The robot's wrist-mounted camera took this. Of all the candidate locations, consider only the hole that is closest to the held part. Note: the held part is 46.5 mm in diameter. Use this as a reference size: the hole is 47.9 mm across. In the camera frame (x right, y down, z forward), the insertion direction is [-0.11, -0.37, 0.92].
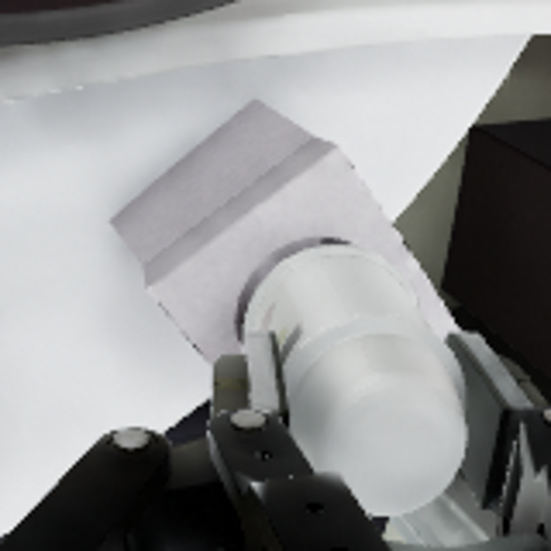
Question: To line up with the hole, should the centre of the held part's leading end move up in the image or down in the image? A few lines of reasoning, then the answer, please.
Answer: Leading end at (333, 333), hole at (317, 318)
Gap along the axis ≈ 26.0 mm
Pushed straight in, it lands at (309, 304)
Its miss has a component of 14.1 px up in the image
Scale that way ≈ 3.33 px/mm
Offset = 14.1 / 3.33 = 4.2 mm
Final answer: down
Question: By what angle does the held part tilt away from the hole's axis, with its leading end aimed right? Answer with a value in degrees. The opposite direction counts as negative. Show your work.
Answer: Leading end at (333, 333)
50 mm back along its center line: (372, 408)
If it were straight, that would be at (398, 415)
The difference has a component of 26.7 px left
At about 4.74 px/mm, that's 26.7 / 4.74 = 5.6 mm
Its rear end leans asin(5.6 / 50) = 6° that way, so its leading end points right
Final answer: 6
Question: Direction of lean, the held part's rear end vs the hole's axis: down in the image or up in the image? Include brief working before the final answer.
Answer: Leading end at (333, 333)
50 mm back along its center line: (372, 408)
If it were straight, that would be at (398, 415)
The difference has a component of 7.2 px up in the image
At about 4.62 px/mm, that's 7.2 / 4.62 = 1.6 mm
Its rear end leans asin(1.6 / 50) = 2° that way, so its leading end points down in the image
Final answer: up
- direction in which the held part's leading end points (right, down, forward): [0.00, -0.34, 0.94]
